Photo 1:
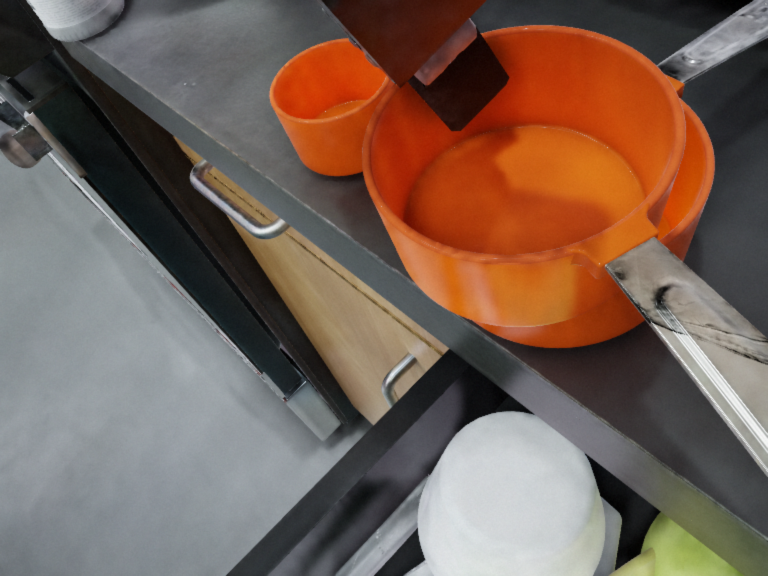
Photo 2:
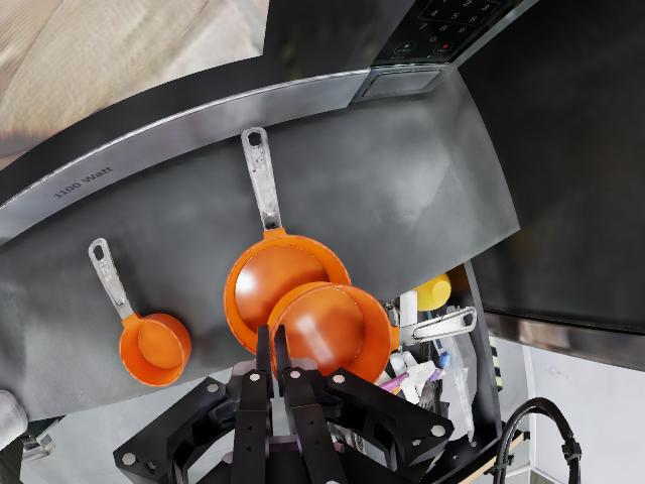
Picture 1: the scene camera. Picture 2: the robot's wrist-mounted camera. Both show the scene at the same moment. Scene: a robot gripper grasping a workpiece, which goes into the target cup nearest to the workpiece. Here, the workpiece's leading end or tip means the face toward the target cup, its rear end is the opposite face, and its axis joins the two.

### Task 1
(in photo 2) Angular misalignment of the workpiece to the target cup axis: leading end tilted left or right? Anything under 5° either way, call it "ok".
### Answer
ok

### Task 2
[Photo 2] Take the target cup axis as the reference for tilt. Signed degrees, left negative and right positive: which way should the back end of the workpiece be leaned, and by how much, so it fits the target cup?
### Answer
-3°
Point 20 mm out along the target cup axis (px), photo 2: [294, 305]
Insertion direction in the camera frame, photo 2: [-0.23, 0.07, 0.97]
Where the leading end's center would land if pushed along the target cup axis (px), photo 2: [317, 332]
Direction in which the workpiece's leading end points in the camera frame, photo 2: [-0.28, 0.04, 0.96]

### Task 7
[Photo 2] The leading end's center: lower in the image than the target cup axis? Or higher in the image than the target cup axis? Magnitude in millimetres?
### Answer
21.9 mm lower

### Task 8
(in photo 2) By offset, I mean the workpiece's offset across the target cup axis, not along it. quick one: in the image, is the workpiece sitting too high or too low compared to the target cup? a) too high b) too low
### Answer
b
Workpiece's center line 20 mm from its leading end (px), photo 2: [327, 342]
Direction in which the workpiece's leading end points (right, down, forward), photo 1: [0.23, 0.50, 0.84]
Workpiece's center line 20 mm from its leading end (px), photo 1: [516, 169]

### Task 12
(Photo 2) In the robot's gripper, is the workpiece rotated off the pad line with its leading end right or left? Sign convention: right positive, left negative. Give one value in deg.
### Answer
-5
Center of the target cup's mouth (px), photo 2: [290, 301]
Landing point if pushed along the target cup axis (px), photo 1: [520, 227]
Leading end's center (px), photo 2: [318, 333]
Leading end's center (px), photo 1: [519, 217]
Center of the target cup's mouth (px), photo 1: [553, 157]

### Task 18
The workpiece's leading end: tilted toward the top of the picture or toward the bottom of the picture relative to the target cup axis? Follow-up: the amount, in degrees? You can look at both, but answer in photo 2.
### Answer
2° up

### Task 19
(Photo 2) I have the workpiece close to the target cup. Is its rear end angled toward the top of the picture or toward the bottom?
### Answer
Bottom
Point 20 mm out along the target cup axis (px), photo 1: [553, 106]
